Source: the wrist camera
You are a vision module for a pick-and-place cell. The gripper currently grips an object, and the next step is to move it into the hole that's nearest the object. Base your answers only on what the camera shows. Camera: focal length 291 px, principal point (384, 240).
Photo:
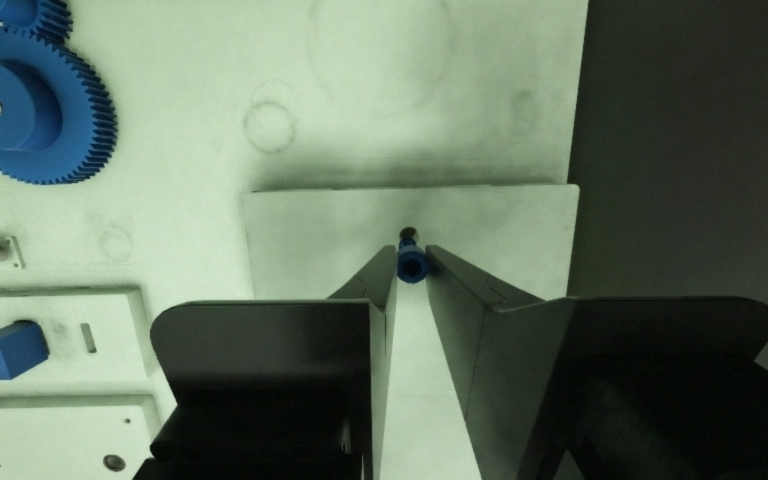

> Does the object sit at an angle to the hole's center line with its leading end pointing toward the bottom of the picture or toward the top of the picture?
up
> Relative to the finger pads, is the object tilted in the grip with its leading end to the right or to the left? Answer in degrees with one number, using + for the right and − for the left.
2
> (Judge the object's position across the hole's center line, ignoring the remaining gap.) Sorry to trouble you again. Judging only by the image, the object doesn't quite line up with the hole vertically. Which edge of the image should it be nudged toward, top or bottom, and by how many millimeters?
Top, 3.2 mm
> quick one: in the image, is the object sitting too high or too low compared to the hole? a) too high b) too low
b
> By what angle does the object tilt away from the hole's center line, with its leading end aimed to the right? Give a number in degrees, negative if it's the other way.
1
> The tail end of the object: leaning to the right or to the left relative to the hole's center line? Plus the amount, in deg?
left, 1°
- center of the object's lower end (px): (407, 245)
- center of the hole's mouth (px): (409, 236)
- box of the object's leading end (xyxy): [398, 237, 416, 254]
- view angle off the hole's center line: 14°
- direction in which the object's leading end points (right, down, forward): [0.02, -0.26, 0.96]
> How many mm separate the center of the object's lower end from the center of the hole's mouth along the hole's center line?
Hard to tell from nearly end-on: about 0 to 6 mm. A side view would help.
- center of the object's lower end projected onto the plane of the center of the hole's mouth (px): (406, 243)
